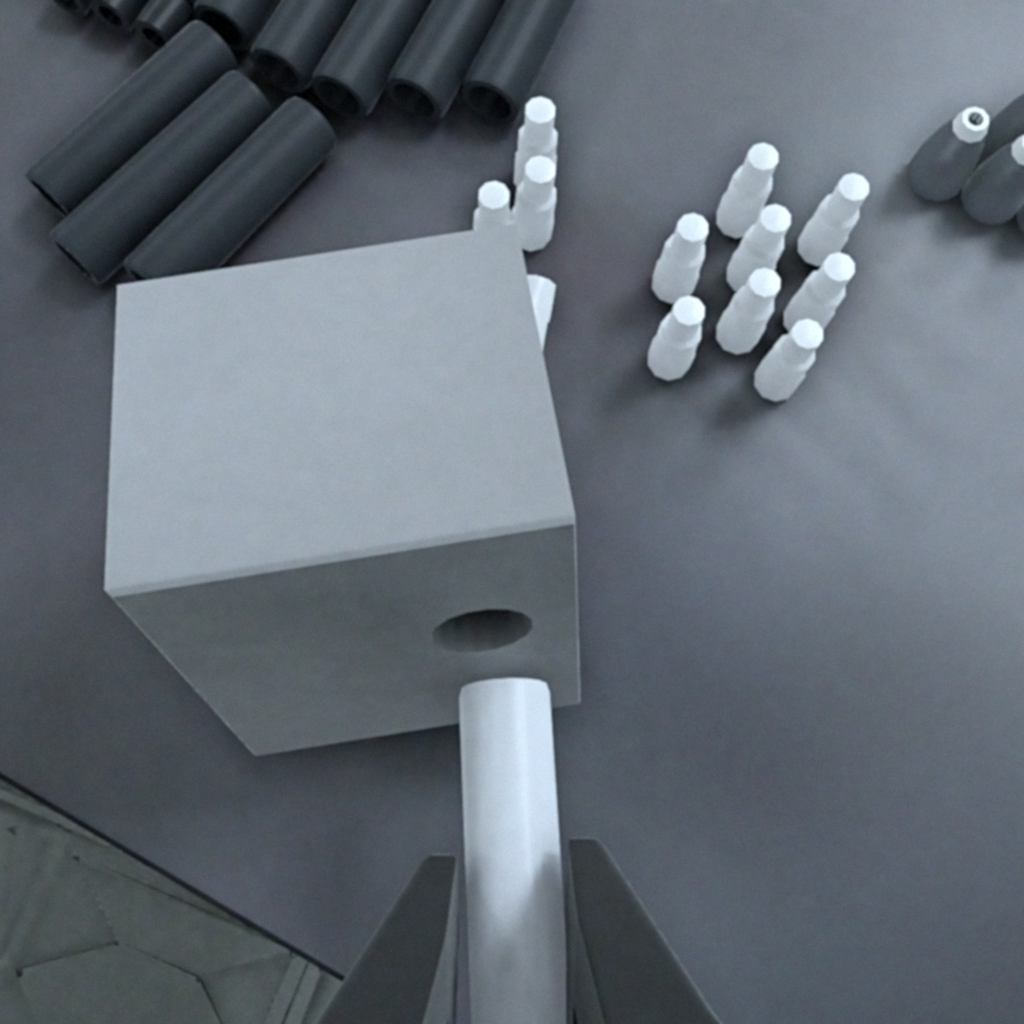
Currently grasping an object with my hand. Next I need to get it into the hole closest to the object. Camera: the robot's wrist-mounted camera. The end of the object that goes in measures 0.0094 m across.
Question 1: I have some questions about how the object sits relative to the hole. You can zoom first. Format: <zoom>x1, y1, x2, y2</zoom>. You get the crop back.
<zoom>220, 470, 750, 1000</zoom>
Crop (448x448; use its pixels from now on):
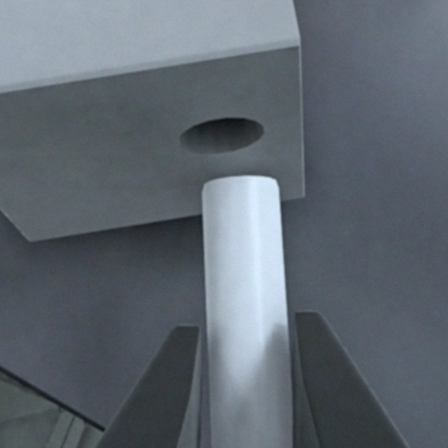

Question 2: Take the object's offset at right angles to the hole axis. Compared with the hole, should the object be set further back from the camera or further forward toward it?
Further forward

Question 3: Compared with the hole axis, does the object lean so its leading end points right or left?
right

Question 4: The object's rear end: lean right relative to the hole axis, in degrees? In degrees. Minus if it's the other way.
-6

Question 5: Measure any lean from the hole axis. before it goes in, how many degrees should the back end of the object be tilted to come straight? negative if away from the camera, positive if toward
+9°

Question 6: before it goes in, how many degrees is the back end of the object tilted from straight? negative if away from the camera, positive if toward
-9°

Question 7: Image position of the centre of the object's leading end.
[240, 183]

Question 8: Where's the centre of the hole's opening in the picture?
[221, 136]

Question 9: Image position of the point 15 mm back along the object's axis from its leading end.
[246, 308]

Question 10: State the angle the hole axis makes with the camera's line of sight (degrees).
66

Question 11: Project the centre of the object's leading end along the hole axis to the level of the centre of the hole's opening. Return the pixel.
[237, 163]

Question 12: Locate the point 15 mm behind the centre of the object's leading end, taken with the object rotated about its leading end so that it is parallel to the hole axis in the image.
[258, 304]

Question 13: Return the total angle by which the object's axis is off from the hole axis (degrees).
11
